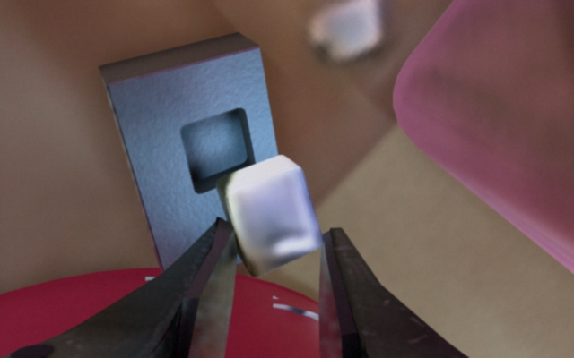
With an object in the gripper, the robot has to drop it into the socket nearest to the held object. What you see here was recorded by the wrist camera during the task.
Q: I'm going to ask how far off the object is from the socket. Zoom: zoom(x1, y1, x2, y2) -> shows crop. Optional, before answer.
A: zoom(100, 80, 320, 300)
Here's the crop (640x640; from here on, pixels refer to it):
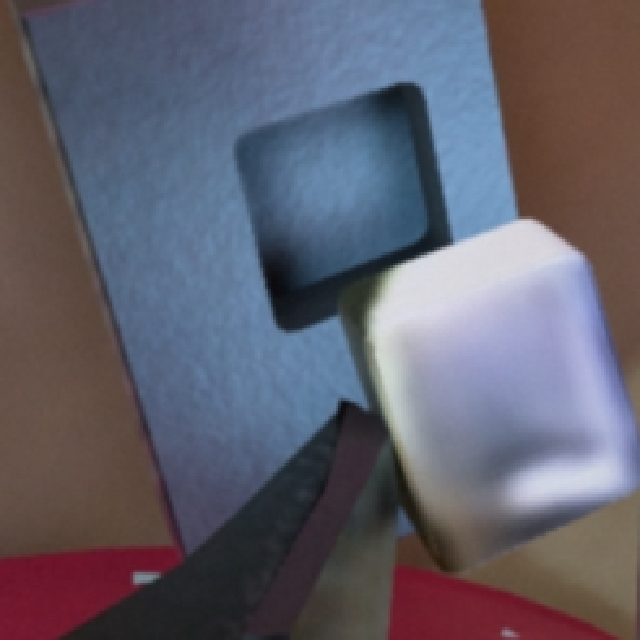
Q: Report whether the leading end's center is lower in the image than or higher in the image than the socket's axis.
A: Lower
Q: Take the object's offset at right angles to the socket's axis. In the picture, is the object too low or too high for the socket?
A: It's too low in the picture.
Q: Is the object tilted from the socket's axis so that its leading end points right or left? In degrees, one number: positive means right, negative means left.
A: 6
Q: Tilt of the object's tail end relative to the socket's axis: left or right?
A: Left
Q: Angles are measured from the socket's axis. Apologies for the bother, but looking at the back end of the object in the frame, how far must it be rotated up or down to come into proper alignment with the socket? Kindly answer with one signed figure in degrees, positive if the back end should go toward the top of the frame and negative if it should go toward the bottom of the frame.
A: -12°
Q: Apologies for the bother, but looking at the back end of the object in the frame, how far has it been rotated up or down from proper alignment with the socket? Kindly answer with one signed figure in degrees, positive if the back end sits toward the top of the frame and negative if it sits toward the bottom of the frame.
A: +12°
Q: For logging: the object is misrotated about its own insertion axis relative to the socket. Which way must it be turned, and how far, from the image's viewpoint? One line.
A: clockwise 3 degrees
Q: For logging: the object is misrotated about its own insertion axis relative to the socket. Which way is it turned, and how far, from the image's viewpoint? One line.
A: counterclockwise 3 degrees
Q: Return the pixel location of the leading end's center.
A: (472, 368)
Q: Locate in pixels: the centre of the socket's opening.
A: (348, 209)
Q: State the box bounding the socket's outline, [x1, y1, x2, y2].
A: [227, 77, 460, 336]
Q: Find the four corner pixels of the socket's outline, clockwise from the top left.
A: (227, 132), (421, 77), (460, 279), (278, 336)
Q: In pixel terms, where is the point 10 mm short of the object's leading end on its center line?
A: (500, 398)
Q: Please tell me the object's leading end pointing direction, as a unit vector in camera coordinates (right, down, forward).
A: [-0.26, -0.20, 0.94]
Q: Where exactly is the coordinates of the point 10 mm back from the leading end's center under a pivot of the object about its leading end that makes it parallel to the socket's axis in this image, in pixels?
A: (513, 420)
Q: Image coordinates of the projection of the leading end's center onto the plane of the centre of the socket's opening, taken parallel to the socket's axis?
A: (364, 229)
